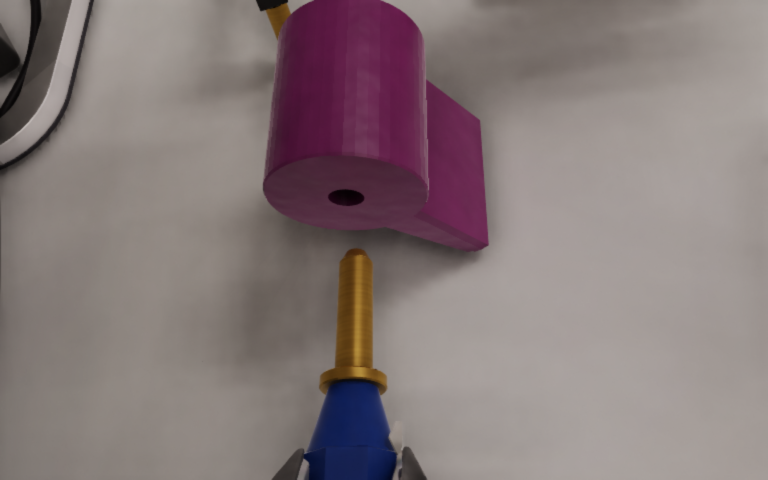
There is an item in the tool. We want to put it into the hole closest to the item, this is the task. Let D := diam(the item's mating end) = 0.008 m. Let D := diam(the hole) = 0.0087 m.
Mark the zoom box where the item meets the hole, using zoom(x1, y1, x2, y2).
zoom(220, 100, 470, 350)
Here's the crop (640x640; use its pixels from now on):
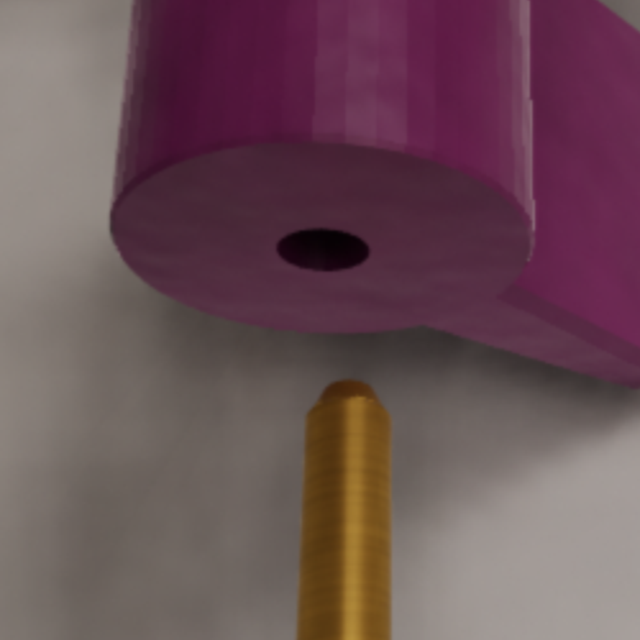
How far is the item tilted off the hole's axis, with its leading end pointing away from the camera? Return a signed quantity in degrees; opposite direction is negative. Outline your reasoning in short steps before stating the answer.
If it were straight, the item would be seen about 69° from end-on
It's seen about 58° from end-on
Its tail end leans 69 - 58 = 11° closer to the camera, so its leading end points farther from the camera
=> 11
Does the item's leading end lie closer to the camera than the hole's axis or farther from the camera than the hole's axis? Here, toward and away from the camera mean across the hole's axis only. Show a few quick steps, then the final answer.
Leading end at (349, 391), hole at (323, 250)
Gap along the axis ≈ 12.5 mm
Pushed straight in, it lands at (352, 269)
Its miss has a component of 18.0 px farther from the camera
Scale that way ≈ 4.73 px/mm
Offset = 18.0 / 4.73 = 3.8 mm
=> Farther
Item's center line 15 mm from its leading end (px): (346, 537)
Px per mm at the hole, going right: 10.7
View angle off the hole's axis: 63°
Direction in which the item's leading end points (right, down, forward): [-0.01, -0.83, 0.55]
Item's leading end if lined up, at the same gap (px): (318, 374)
